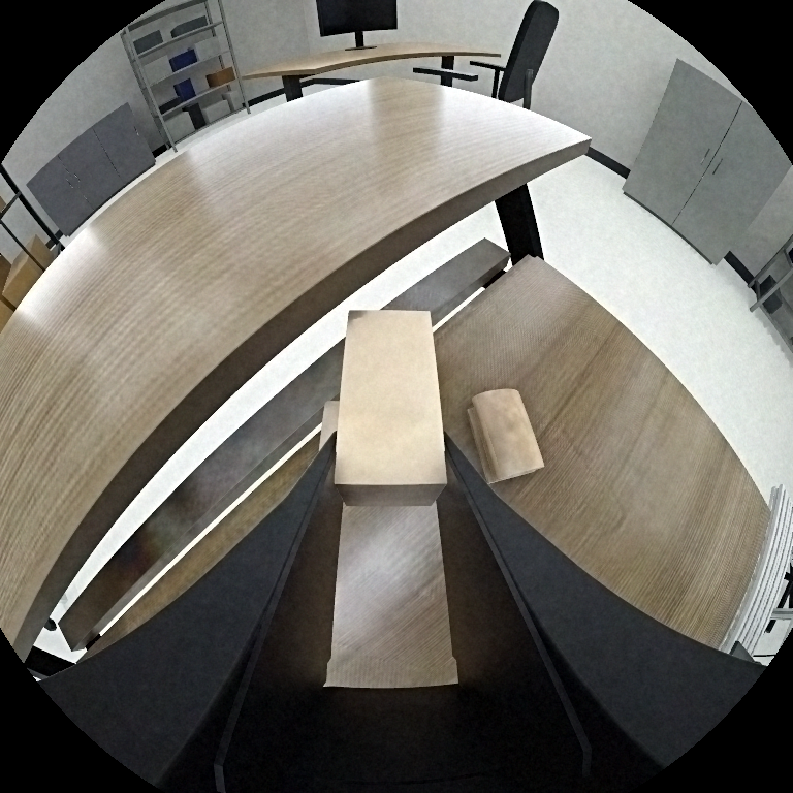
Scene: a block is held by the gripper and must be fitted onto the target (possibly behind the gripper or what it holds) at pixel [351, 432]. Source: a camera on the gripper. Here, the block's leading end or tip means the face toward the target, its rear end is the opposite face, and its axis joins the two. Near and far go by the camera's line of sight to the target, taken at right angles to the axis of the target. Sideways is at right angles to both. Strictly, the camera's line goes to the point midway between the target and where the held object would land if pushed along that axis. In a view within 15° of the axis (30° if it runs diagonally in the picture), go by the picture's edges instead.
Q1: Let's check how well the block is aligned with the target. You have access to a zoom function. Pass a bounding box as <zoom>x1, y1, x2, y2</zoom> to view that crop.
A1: <zoom>290, 290, 570, 570</zoom>
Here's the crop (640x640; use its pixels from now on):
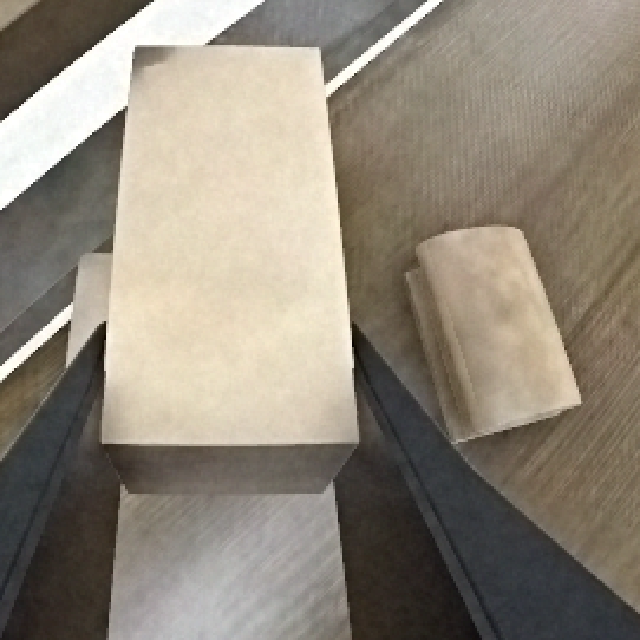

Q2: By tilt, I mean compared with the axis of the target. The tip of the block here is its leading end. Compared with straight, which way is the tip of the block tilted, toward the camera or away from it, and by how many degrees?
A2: Toward the camera, 7°

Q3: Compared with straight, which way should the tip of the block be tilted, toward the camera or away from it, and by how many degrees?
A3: Away from the camera, 7°

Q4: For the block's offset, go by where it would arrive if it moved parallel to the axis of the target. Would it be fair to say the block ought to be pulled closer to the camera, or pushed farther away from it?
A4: pushed

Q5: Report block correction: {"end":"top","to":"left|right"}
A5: {"end":"top","to":"left"}

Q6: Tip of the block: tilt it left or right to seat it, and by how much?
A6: Right by 6°

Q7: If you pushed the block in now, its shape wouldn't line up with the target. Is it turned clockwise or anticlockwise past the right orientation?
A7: It's turned anticlockwise past it.

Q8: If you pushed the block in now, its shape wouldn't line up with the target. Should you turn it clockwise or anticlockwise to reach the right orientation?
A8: Turn it clockwise.

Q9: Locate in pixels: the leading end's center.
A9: [224, 308]

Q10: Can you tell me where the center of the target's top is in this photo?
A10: [139, 325]

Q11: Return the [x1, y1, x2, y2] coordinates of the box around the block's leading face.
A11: [127, 157, 323, 494]

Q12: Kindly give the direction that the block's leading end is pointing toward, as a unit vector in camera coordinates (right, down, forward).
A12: [-0.04, 0.52, 0.86]

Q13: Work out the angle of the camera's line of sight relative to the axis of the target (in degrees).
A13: 18 degrees

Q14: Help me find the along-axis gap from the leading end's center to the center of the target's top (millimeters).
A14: 22.3 mm

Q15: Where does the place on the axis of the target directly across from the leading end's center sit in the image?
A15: [118, 288]

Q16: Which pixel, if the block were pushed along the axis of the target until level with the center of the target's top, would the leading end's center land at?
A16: [229, 342]

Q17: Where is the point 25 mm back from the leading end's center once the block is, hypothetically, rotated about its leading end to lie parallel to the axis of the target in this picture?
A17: [216, 251]
